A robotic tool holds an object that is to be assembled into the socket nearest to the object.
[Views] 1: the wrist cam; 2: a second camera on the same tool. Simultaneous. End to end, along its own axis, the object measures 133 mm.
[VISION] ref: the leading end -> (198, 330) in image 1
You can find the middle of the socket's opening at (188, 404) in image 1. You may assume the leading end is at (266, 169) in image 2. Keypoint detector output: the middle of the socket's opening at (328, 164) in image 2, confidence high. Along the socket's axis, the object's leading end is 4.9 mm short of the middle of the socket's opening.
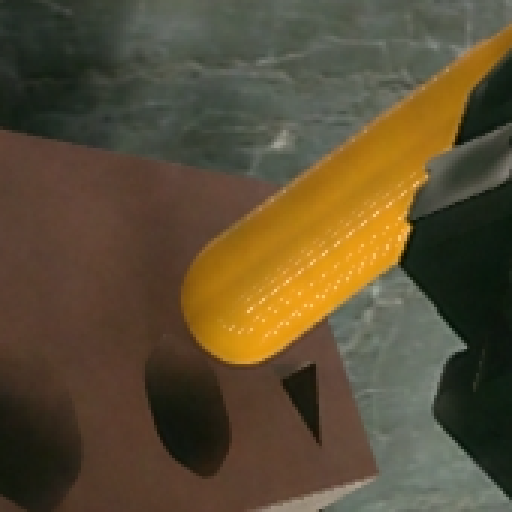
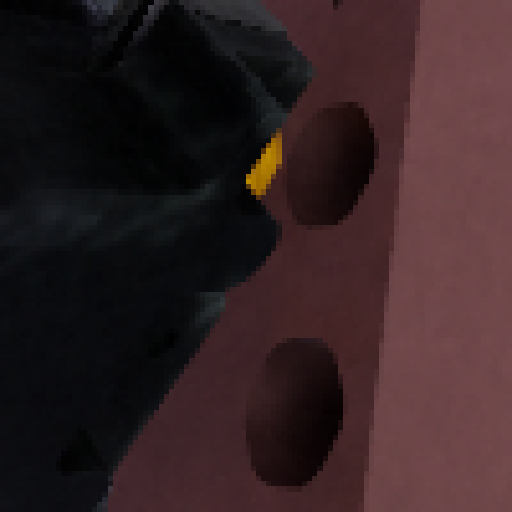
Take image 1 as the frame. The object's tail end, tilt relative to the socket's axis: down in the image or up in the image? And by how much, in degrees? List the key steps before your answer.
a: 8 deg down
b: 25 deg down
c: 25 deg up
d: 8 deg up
Leading end at (198, 330)
30 mm back along its center line: (389, 186)
If it were straight, that would be at (399, 218)
The difference has a component of 33.2 px up in the image
At about 7.77 px/mm, that's 33.2 / 7.77 = 4.3 mm
Its tail end leans asin(4.3 / 30) = 8° that way, so its leading end points down in the image
Answer: d
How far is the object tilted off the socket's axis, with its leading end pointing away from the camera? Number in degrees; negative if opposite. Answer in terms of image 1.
-7
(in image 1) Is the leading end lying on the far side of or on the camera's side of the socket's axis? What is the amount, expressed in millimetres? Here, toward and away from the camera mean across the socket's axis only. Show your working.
Image 1: leading end at (198, 330), socket at (188, 404)
Image 2: leading end at (266, 169), socket at (328, 164)
Let g be the gap along the axis, d the offset away from image 1's camera, and s the offset downward in image 1
s ≈ -7.6 mm
In image 1 it looks 4.3 mm out along the axis: 0.88 g + 0.48 d + 0.01 s = 4.3
In image 2 it looks 4.2 mm across the axis (down is positive): -0.82 d - 0.57 s = 4.2
Solving: g = 4.9 mm, d = 0.2 mm
Answer: far side, 0.2 mm
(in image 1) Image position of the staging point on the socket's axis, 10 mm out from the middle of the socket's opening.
(256, 367)
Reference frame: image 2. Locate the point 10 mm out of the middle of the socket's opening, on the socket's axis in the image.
(277, 141)
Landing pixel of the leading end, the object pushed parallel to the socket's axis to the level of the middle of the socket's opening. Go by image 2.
(290, 180)
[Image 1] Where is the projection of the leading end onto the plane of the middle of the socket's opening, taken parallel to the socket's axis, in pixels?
(166, 348)
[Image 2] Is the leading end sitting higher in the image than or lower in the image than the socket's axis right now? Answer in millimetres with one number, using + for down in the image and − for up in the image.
4.1
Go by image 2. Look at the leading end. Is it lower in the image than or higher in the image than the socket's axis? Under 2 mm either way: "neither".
lower
